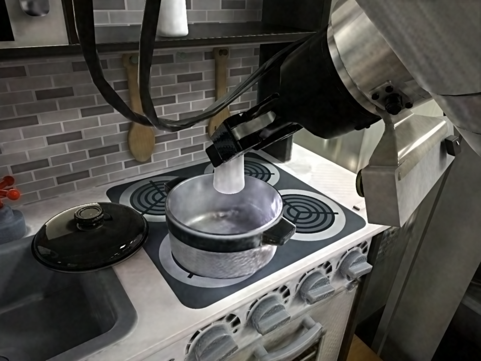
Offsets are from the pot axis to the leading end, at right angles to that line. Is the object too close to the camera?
No.

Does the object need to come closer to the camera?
Yes.

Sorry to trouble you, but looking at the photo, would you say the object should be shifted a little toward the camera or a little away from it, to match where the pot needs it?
toward

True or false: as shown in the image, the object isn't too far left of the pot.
True
